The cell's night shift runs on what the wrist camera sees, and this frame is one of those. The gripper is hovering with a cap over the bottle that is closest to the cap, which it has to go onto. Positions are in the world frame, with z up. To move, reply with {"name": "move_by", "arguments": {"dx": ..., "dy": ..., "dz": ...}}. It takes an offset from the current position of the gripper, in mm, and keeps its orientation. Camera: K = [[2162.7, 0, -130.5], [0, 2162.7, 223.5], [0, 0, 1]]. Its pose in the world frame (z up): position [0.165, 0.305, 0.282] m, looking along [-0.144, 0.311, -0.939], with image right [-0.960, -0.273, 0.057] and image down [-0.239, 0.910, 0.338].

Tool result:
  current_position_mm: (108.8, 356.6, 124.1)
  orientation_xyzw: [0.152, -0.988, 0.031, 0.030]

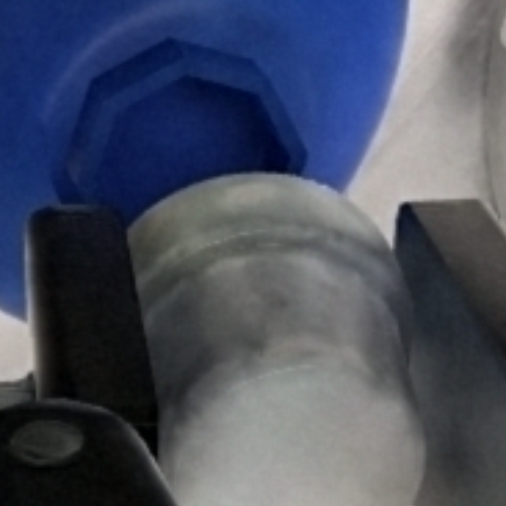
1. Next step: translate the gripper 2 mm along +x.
{"name": "move_by", "arguments": {"dx": 2.0, "dy": 0.0, "dz": 0.0}}
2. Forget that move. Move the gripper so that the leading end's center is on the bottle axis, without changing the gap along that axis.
{"name": "move_by", "arguments": {"dx": 4.7, "dy": -7.0, "dz": 0.0}}
